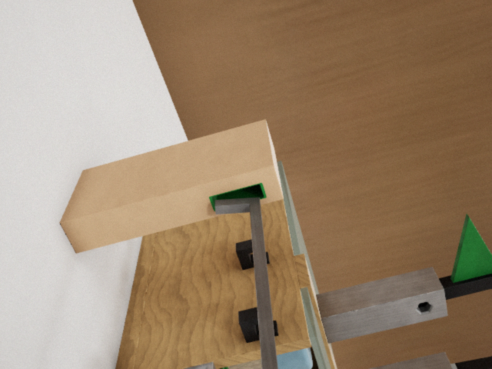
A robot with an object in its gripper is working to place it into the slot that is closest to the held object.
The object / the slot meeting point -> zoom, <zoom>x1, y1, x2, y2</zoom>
<zoom>120, 150, 320, 350</zoom>
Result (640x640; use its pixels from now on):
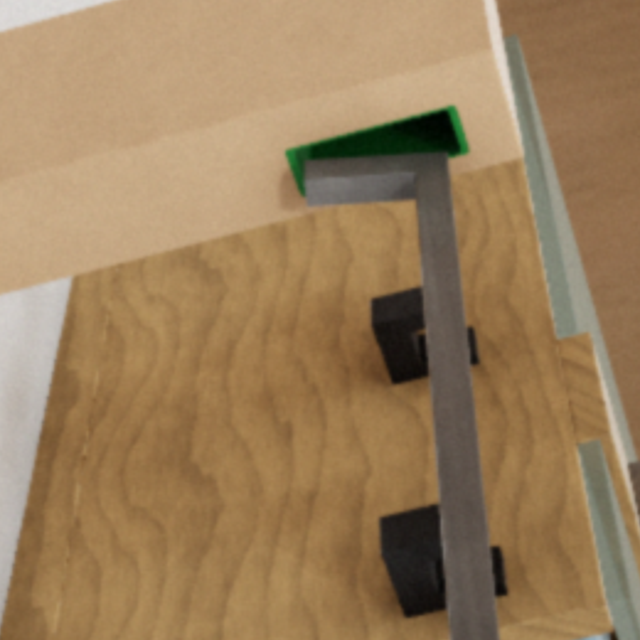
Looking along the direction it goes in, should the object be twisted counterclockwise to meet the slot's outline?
Yes.
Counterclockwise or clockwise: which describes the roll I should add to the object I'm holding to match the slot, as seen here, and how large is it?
Counterclockwise, 13°.
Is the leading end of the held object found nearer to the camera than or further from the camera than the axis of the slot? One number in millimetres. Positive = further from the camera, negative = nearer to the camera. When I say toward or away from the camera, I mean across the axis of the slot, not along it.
2
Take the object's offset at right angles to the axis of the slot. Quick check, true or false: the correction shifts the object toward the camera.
True
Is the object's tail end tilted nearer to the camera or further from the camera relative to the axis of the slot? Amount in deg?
3° further
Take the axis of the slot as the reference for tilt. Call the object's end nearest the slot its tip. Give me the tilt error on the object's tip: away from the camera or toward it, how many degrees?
Toward the camera, 3°
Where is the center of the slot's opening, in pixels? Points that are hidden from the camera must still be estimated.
(377, 151)
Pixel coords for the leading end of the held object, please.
(376, 169)
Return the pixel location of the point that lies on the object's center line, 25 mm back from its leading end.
(382, 277)
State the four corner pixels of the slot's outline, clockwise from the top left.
(292, 150), (448, 108), (461, 152), (308, 193)
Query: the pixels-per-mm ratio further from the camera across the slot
6.0
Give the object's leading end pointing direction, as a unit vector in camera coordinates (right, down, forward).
[-0.04, -0.54, 0.84]
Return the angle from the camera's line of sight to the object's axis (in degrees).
35
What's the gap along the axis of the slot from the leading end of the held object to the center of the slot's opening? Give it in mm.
2 mm
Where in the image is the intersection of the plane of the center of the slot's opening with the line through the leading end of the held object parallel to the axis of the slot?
(376, 163)
